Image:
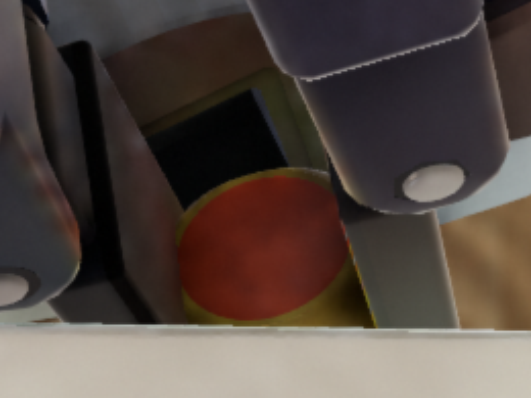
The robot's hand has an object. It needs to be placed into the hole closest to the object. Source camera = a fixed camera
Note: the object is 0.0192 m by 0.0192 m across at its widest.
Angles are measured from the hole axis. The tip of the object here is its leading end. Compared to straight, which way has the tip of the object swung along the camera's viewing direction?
Away from the camera
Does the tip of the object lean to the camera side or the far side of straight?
It leans to the far side, by 12°.
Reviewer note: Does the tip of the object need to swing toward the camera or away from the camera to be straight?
The tip needs to swing 12° toward the camera.
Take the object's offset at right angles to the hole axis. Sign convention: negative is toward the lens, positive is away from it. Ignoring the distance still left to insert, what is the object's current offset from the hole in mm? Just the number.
2
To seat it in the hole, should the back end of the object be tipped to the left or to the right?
right
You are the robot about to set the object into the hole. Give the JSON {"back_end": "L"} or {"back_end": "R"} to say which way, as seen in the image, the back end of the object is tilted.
{"back_end": "L"}
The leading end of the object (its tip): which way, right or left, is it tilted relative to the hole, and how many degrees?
Right, 13°
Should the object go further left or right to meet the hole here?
left
